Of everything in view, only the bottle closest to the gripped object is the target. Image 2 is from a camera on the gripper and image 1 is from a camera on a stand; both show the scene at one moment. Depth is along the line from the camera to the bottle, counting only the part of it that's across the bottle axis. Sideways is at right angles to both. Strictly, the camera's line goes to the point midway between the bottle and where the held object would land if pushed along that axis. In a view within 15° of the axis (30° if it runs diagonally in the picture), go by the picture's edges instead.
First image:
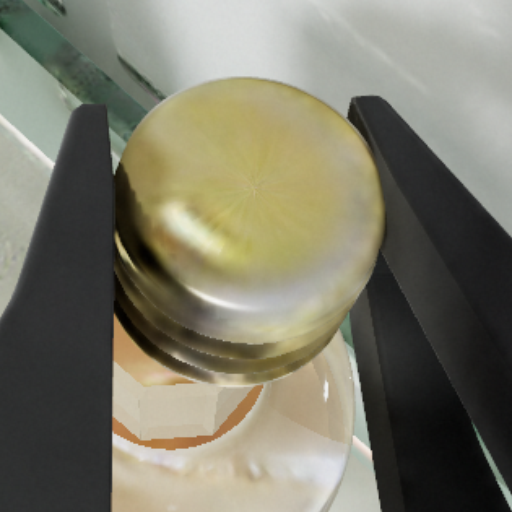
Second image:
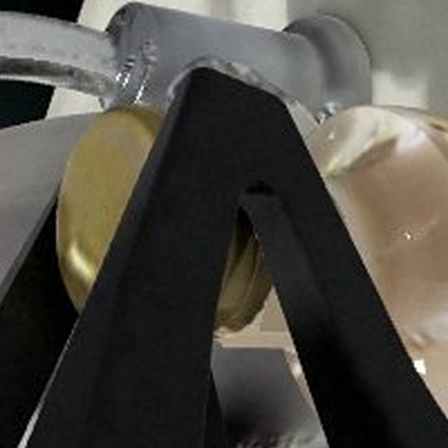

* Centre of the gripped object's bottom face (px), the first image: [227, 263]
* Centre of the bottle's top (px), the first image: [170, 307]
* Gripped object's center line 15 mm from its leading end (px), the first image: [246, 202]
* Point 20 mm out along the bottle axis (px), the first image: [172, 226]
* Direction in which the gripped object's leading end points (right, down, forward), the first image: [-0.07, 0.51, 0.86]
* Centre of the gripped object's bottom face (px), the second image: [216, 222]
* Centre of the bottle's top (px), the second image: [227, 257]
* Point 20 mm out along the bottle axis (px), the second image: [99, 249]
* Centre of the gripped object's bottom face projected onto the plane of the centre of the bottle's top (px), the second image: [249, 225]
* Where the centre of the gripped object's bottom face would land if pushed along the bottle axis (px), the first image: [225, 284]
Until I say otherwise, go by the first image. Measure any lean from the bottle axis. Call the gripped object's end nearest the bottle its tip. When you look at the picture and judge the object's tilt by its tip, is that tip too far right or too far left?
The tip is too far left.
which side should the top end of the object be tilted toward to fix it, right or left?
left
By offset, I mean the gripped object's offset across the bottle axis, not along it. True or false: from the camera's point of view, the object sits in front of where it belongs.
False
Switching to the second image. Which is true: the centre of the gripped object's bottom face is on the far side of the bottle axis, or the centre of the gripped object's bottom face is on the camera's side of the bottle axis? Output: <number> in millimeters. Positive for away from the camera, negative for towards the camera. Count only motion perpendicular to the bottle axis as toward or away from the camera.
-5.0
